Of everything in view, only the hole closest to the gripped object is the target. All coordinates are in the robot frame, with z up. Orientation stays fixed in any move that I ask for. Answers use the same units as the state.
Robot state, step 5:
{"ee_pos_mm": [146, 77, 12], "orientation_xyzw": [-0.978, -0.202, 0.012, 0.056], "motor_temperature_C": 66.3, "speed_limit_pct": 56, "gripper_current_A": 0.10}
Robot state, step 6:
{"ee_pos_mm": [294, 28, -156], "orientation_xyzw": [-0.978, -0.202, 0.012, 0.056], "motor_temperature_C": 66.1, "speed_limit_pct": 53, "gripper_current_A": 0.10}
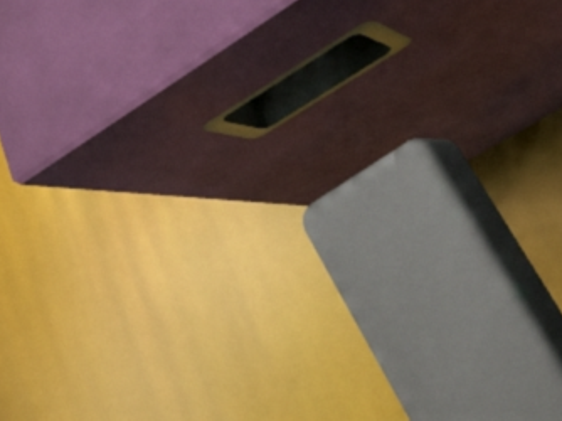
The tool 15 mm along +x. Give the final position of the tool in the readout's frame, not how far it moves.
[309, 28, -156]
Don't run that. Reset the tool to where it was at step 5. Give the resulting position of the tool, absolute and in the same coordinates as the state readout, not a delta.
[146, 77, 12]
